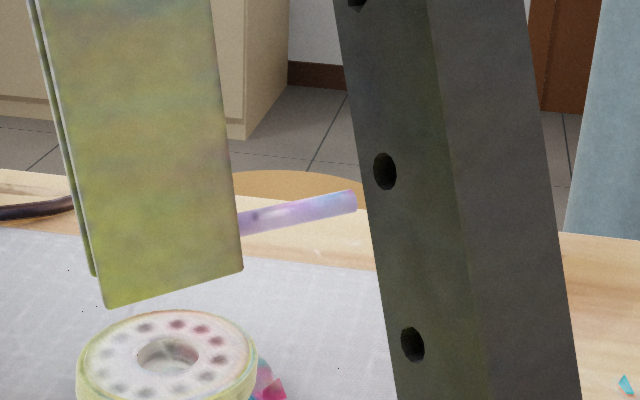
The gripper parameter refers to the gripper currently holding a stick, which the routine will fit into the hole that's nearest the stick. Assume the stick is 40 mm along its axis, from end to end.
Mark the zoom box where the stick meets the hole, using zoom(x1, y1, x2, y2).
zoom(280, 80, 510, 310)
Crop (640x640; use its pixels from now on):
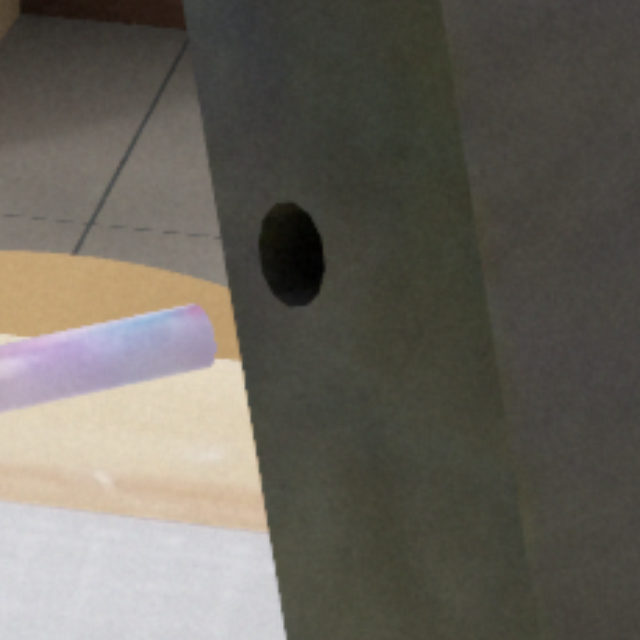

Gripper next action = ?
Swing the stick's tail end 10 deg closer to the camera, pivoting on its leading end. Move the stick 5.0 mm up in the image. Then slide it straight in.

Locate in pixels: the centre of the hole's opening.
(291, 255)

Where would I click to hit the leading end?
(201, 335)

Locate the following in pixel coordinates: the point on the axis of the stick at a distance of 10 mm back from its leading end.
(89, 360)

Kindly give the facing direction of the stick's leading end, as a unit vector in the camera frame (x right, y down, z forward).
[0.92, -0.20, 0.34]

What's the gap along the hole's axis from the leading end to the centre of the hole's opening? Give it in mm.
10.3 mm

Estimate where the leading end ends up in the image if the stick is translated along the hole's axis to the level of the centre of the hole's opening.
(303, 313)

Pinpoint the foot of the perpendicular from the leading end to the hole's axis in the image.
(188, 276)
